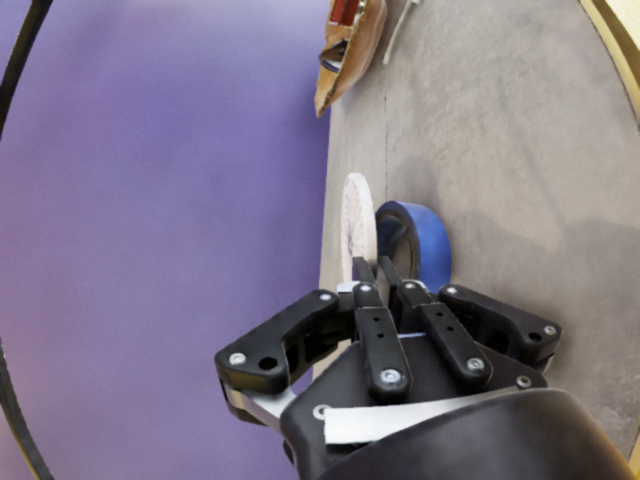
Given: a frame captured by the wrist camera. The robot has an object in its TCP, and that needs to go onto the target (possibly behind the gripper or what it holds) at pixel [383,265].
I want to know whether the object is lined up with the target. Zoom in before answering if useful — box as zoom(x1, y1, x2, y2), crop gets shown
zoom(240, 90, 540, 390)
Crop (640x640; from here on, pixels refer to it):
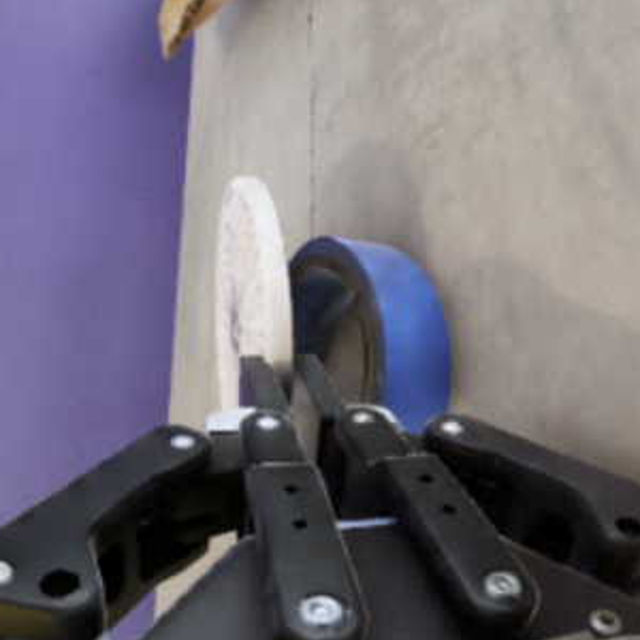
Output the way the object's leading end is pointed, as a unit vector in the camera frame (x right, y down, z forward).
[1.00, -0.03, 0.06]
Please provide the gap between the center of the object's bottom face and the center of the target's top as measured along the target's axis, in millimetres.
17.8
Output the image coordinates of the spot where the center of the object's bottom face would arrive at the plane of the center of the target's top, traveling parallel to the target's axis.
(304, 336)
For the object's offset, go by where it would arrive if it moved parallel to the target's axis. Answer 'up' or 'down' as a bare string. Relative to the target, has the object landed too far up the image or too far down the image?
up
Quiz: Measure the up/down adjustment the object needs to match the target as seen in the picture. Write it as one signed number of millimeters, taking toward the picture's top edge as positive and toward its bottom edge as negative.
-13.1 mm
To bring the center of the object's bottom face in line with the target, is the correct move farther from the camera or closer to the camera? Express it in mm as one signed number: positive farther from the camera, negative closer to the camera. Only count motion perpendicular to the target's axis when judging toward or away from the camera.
-4.3
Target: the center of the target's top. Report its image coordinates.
(306, 374)
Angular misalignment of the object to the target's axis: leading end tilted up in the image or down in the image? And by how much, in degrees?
8° up
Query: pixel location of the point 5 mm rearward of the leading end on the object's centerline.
(243, 331)
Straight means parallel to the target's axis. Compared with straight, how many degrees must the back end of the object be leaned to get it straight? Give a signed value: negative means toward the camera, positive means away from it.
-12°
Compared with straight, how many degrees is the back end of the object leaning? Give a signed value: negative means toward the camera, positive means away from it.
+12°
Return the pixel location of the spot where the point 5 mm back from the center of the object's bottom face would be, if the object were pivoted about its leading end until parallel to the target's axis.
(244, 329)
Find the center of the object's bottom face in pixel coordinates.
(257, 331)
